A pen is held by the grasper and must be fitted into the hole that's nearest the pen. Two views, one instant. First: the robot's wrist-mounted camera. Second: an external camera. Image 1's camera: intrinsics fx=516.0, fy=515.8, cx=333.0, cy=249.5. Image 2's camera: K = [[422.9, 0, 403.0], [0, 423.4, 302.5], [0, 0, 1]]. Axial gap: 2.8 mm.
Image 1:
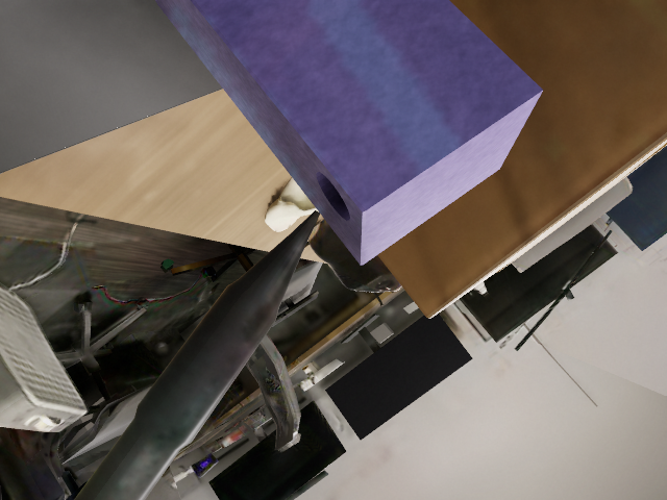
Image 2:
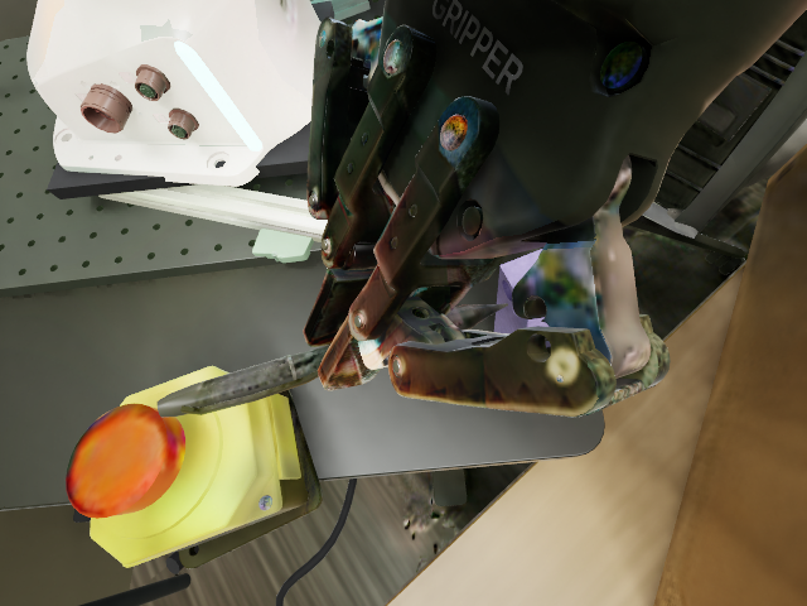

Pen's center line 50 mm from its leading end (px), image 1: (150, 444)
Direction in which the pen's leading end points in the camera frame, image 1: [0.56, -0.80, 0.19]
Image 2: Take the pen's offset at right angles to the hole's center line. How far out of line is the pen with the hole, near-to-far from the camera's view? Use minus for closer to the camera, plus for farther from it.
-1.1 mm
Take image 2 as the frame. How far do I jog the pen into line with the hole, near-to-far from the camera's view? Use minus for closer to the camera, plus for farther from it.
+1.1 mm
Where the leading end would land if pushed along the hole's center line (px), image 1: (329, 204)
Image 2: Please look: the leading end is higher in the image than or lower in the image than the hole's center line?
Lower
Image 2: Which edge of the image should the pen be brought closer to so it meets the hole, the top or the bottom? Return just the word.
top
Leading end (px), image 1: (317, 212)
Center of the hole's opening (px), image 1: (332, 196)
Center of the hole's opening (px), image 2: (507, 290)
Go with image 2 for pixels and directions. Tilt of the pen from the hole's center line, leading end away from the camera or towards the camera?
Away
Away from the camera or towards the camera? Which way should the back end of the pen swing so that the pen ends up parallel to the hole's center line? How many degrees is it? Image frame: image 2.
Away, 20 degrees
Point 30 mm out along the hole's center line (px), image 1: (188, 292)
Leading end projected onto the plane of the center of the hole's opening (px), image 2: (513, 302)
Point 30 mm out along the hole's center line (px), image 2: (446, 314)
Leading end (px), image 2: (507, 304)
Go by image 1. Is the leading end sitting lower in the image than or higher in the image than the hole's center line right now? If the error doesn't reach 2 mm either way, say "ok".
ok
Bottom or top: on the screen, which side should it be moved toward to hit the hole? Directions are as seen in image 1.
top
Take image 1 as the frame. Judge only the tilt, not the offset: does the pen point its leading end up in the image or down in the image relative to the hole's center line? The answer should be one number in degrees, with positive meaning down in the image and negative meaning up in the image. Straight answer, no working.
-20
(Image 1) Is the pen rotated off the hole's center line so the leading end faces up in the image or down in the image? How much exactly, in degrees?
Up, 20 degrees
